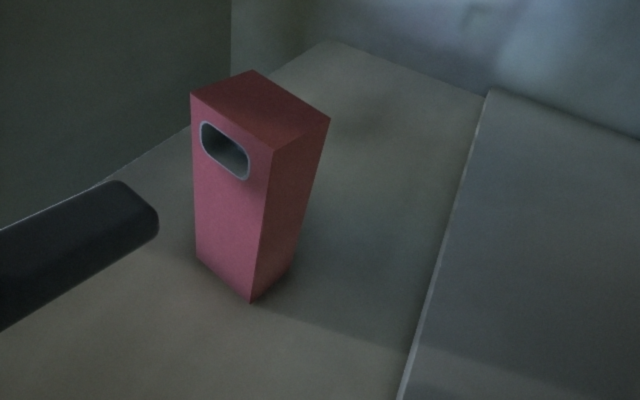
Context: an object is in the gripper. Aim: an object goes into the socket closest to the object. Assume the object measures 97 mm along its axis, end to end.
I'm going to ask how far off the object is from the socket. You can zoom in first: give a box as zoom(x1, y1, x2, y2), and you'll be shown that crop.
zoom(0, 20, 380, 400)
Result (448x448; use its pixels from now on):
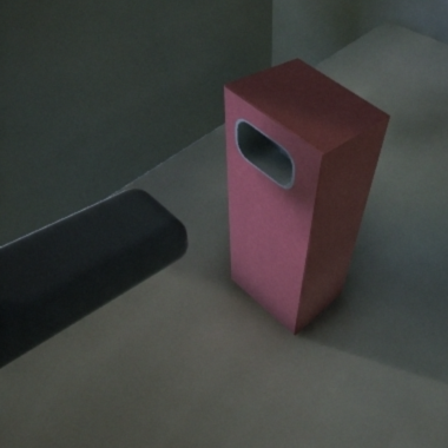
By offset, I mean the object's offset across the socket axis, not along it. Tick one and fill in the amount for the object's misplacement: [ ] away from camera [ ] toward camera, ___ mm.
Away from camera, 6.7 mm
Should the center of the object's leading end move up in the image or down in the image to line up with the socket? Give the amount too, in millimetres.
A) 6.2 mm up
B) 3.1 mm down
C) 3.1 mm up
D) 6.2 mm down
C
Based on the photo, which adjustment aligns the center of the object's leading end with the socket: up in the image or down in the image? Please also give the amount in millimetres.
up, 3.1 mm
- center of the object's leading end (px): (168, 216)
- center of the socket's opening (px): (264, 154)
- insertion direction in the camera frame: [0.60, -0.48, 0.64]
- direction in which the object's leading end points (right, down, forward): [0.60, -0.47, 0.65]
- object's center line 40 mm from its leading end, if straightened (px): (7, 303)
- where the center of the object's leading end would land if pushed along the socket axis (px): (259, 167)
